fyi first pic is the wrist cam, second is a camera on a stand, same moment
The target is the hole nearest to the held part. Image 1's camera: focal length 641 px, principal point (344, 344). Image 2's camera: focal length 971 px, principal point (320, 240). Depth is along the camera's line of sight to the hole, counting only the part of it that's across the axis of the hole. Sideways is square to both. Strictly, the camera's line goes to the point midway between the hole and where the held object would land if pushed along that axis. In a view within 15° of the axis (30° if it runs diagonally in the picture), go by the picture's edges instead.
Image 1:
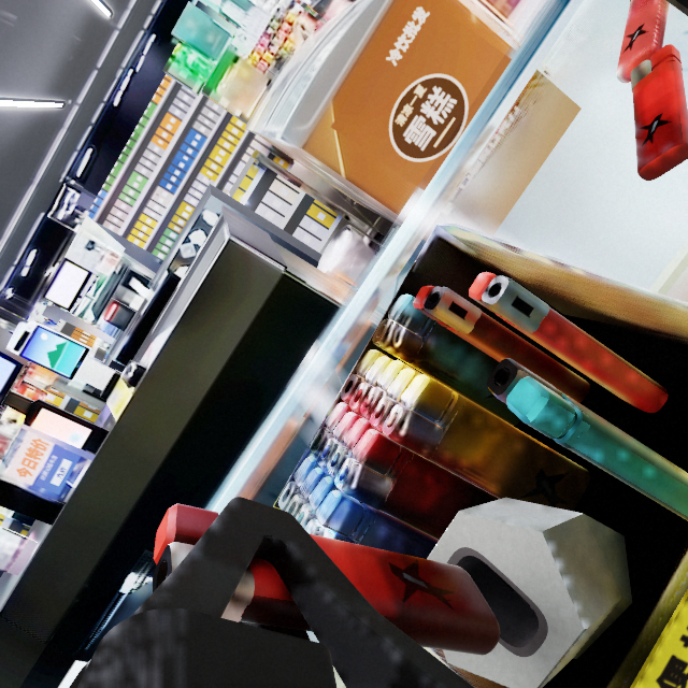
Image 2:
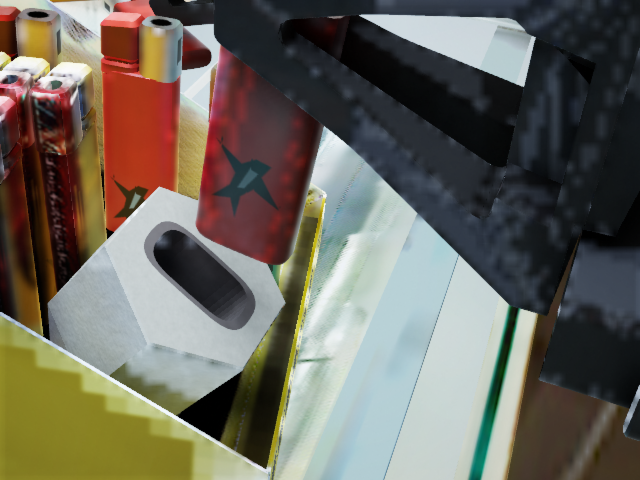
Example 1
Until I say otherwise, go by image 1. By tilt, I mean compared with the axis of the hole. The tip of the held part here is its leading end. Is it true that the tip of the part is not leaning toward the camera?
No
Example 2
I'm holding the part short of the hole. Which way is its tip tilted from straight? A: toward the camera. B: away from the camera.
A
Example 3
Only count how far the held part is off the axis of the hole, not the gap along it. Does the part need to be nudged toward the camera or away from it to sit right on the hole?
Away from it
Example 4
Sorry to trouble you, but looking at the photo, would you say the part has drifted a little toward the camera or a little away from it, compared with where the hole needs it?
toward
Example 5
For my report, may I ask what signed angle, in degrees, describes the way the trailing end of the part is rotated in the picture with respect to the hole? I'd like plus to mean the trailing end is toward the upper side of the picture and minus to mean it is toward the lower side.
+26.3°
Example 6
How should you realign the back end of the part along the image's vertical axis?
Tilt it down
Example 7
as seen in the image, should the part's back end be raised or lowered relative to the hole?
it should be lowered.
